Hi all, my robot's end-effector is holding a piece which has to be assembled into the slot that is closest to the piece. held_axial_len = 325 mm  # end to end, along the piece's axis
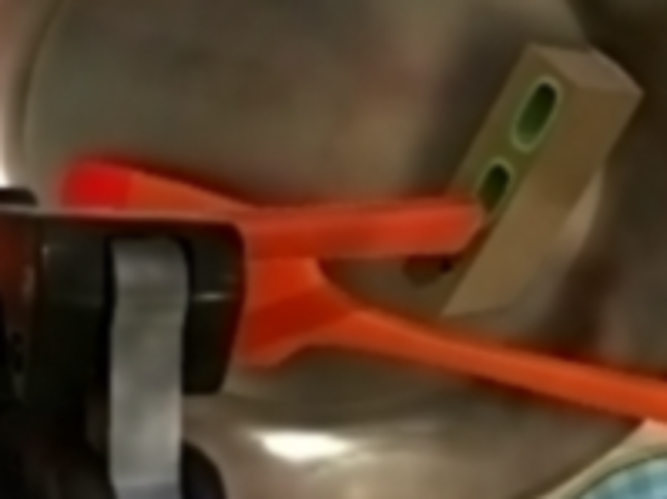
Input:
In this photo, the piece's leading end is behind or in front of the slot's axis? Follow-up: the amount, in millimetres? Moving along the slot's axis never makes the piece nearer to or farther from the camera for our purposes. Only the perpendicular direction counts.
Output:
in front, 0.5 mm
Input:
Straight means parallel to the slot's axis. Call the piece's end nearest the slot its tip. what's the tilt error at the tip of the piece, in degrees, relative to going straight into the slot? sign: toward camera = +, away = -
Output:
+4.4°
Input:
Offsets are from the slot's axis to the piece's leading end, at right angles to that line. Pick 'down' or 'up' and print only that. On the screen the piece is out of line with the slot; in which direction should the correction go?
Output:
up
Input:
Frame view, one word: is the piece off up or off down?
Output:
down
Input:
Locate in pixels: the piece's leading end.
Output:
[473, 223]
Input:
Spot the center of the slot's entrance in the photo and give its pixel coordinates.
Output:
[489, 193]
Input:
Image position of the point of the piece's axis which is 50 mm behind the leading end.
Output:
[347, 230]
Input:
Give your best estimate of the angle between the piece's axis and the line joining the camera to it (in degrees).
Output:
45.3°
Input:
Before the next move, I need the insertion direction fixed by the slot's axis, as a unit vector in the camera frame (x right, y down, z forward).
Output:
[0.79, 0.06, 0.61]
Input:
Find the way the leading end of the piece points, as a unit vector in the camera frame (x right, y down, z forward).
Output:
[0.83, 0.05, 0.55]
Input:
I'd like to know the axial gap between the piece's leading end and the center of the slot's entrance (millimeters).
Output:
9.3 mm
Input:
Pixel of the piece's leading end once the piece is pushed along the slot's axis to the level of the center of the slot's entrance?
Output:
[492, 221]
